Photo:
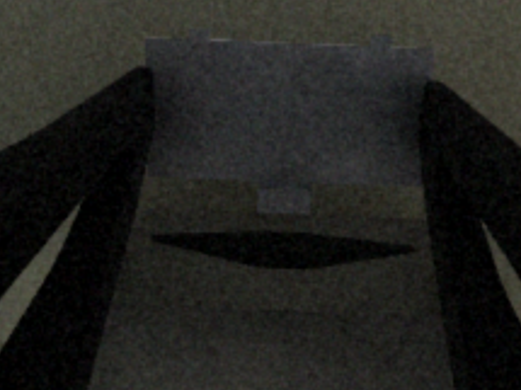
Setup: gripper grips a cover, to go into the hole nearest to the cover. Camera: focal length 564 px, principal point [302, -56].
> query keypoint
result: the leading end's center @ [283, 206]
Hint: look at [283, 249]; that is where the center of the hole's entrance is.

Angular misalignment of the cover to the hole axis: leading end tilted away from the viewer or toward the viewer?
toward
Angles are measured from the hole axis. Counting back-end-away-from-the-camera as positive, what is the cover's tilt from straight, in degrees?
4 degrees
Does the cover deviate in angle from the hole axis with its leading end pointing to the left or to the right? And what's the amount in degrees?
0 deg
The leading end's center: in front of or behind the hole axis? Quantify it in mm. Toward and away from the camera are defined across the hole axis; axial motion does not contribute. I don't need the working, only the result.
in front, 10.1 mm
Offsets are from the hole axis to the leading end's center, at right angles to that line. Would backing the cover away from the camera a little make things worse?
No
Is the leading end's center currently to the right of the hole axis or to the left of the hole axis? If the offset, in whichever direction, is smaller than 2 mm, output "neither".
neither
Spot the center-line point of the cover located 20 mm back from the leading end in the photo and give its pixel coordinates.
[287, 119]
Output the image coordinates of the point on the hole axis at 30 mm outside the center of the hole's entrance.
[288, 141]
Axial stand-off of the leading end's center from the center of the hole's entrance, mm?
21.3 mm
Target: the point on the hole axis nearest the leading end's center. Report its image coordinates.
[286, 174]
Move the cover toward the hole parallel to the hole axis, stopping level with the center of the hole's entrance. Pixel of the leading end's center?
[280, 285]
